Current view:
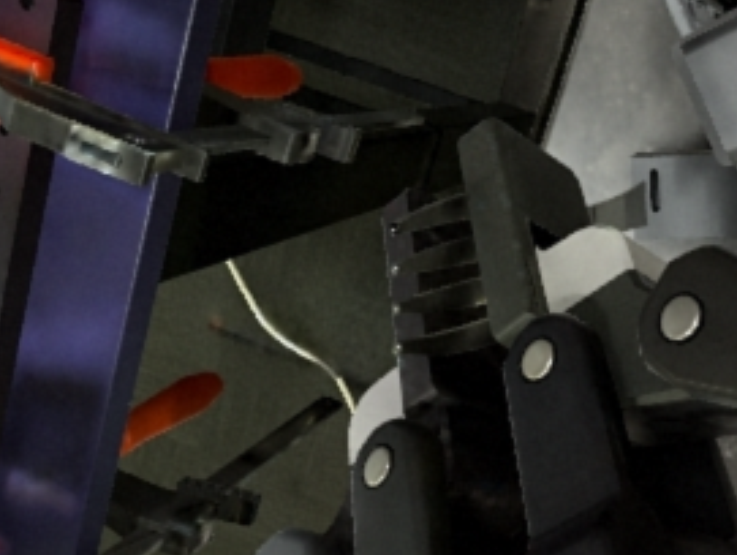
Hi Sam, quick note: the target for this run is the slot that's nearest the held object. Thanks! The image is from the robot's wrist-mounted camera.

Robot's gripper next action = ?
Tilt the held object's back end 5.3° down in the image, pivoting on its leading end. Then guide it straight in.
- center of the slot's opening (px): (654, 190)
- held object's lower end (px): (644, 203)
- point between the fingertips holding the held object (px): (481, 191)
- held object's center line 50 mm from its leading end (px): (611, 214)
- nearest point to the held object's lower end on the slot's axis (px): (642, 202)
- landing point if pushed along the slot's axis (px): (655, 191)
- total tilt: 5.5°
